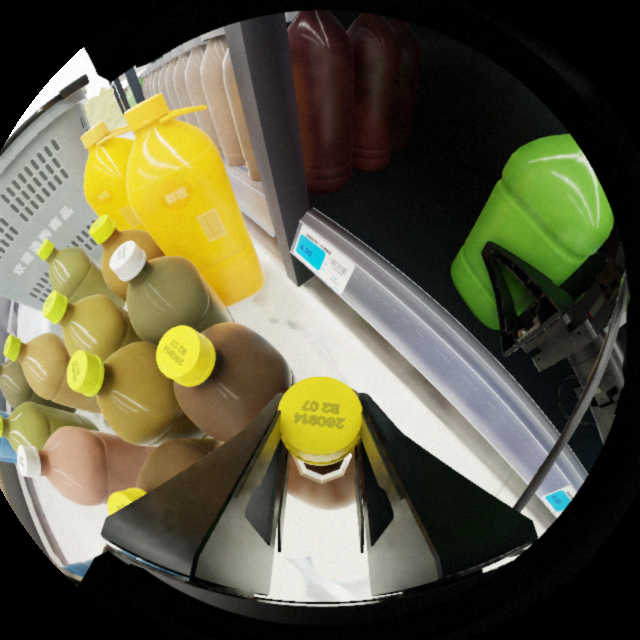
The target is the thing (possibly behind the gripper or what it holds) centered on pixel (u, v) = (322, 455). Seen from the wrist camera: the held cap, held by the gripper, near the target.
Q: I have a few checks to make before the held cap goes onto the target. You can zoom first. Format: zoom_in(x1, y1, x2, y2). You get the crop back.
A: zoom_in(220, 330, 430, 540)
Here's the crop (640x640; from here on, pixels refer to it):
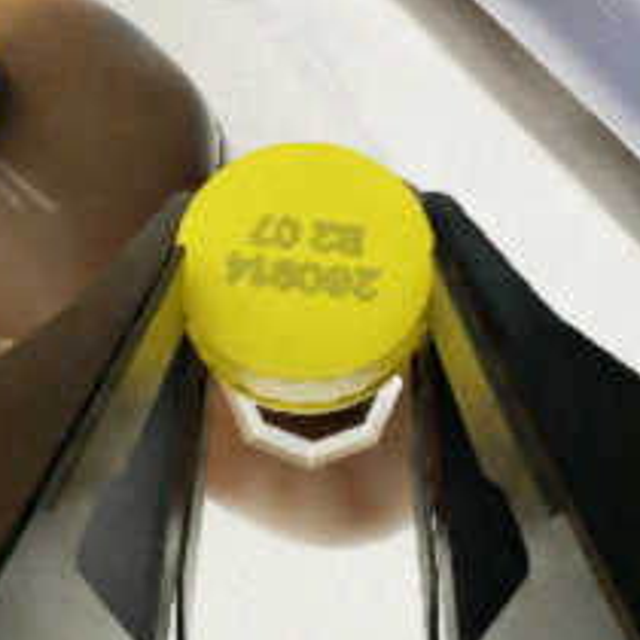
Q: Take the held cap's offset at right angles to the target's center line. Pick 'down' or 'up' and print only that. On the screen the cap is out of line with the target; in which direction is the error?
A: up
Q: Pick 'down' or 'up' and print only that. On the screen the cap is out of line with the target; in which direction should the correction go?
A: down
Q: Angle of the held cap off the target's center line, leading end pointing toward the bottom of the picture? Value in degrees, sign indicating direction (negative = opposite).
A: 16
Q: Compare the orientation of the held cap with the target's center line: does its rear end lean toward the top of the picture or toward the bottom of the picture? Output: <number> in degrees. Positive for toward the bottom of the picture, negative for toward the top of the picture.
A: -16
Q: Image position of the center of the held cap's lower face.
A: (306, 295)
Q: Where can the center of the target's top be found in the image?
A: (311, 383)
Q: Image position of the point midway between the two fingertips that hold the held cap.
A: (306, 233)
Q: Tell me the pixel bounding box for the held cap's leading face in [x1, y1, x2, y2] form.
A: [185, 188, 428, 413]
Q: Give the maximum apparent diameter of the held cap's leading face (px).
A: 243 px
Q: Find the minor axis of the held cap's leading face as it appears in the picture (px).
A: 224 px
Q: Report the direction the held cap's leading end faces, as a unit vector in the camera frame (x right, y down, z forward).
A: [0.01, 0.66, 0.75]
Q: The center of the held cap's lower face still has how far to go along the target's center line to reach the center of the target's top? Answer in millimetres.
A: Unclear from nearly end-on: roughly 2 to 15 mm. A look from the side would settle it.
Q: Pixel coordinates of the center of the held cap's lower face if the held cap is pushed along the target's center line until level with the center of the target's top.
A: (309, 296)
